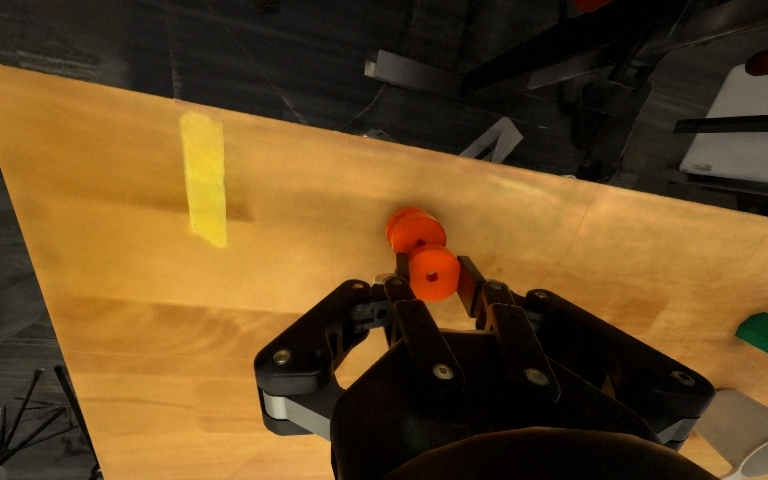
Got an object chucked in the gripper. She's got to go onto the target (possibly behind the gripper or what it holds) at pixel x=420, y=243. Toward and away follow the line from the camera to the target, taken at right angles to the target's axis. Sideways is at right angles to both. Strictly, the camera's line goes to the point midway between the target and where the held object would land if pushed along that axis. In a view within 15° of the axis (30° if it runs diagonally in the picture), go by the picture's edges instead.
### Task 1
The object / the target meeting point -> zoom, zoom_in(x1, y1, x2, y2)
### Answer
zoom_in(350, 180, 490, 320)
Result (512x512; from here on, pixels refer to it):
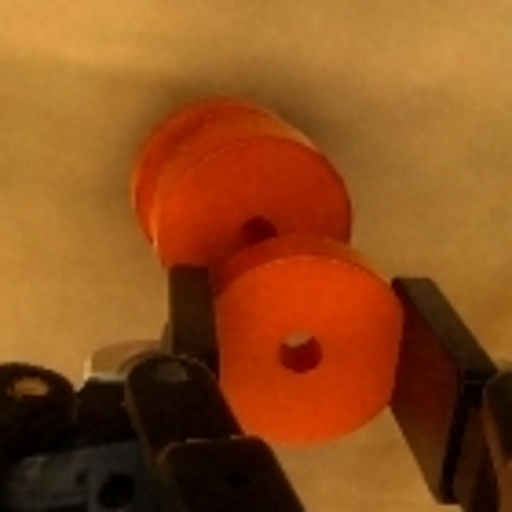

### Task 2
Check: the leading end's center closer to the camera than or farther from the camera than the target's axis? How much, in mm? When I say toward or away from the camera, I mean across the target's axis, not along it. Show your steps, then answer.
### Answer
Leading end at (294,327), target at (256,233)
Gap along the axis ≈ 10.4 mm
Pushed straight on, it lands at (279,301)
Its miss has a component of 69.8 px farther from the camera
Scale that way ≈ 4.69 px/mm
Offset = 69.8 / 4.69 = 14.9 mm
Answer: 14.9 mm farther

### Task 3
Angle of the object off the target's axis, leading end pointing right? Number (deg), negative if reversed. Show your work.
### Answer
Leading end at (294,327)
10 mm back along its center line: (302,354)
If it were straight, that would be at (310,355)
The difference has a component of 6.6 px left
At about 5.88 px/mm, that's 6.6 / 5.88 = 1.1 mm
Its tail end leans asin(1.1 / 10) = 6° that way, so its leading end points right
Answer: 6
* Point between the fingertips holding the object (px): (293,317)
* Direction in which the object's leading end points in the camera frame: [0.03, -0.35, 0.94]
